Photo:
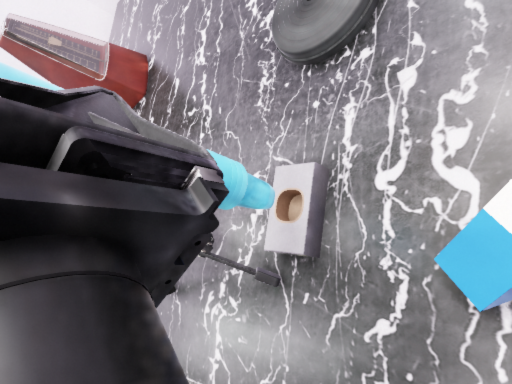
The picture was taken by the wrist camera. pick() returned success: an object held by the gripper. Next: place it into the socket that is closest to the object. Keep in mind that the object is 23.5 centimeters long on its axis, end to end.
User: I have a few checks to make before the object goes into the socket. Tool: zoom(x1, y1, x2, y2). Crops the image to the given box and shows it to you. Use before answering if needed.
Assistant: zoom(230, 120, 400, 290)
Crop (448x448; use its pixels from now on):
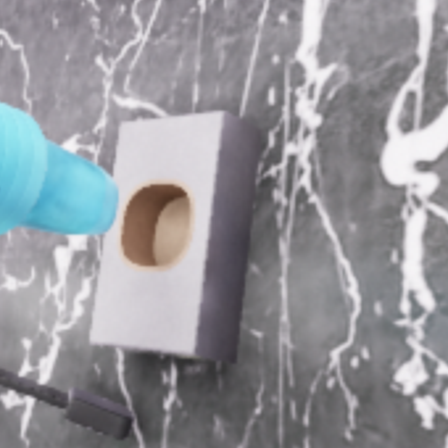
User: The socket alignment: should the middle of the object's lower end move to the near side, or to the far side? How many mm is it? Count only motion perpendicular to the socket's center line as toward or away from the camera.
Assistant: far side, 8.6 mm
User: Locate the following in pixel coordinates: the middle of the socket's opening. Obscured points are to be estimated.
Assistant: [155, 224]
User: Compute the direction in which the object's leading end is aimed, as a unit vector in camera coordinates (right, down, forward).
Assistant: [0.69, 0.24, 0.69]
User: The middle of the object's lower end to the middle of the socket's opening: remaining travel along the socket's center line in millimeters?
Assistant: 33.3 mm
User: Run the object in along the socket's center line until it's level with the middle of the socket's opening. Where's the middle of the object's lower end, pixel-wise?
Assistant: [175, 232]
